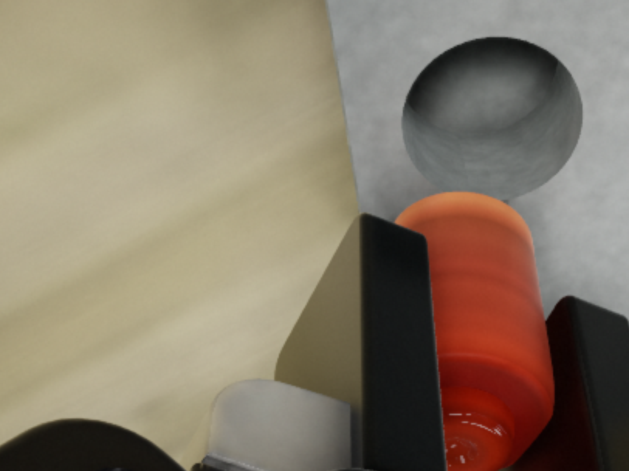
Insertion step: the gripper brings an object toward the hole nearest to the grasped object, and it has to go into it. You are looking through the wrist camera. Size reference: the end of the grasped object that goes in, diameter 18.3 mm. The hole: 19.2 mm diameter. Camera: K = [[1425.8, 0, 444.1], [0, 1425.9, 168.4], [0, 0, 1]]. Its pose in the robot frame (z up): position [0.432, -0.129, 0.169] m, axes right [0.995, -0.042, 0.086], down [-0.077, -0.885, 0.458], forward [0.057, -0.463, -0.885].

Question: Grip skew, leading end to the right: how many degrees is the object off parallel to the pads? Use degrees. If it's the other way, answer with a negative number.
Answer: -1

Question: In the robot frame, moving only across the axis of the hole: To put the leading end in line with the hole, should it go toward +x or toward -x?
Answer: +x

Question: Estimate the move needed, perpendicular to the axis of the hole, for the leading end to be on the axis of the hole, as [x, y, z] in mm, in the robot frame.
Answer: [4.1, 13.3, 0.0]

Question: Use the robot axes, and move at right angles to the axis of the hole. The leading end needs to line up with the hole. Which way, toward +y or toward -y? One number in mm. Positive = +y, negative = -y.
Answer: 13.3

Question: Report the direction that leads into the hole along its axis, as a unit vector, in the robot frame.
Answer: [0.00, 0.00, -1.00]

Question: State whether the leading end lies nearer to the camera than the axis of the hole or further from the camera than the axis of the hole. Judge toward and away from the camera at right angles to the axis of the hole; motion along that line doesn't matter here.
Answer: further

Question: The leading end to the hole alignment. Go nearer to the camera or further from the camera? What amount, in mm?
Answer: nearer, 12.4 mm

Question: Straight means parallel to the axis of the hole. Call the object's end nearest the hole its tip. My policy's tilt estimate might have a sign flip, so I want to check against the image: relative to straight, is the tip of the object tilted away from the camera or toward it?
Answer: The tip is tilted toward the camera.

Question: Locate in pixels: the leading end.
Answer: (460, 243)

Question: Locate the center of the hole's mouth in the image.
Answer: (492, 121)

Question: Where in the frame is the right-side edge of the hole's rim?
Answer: (581, 101)

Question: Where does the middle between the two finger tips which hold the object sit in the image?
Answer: (448, 346)

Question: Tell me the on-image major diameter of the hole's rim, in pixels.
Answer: 182 px

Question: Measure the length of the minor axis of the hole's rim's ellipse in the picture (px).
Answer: 162 px

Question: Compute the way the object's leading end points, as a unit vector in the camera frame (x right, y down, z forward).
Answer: [0.02, -0.65, 0.76]

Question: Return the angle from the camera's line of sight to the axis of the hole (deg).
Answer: 26°

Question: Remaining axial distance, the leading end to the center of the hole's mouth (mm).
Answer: 2.2 mm

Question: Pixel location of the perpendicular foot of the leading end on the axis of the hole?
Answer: (495, 130)
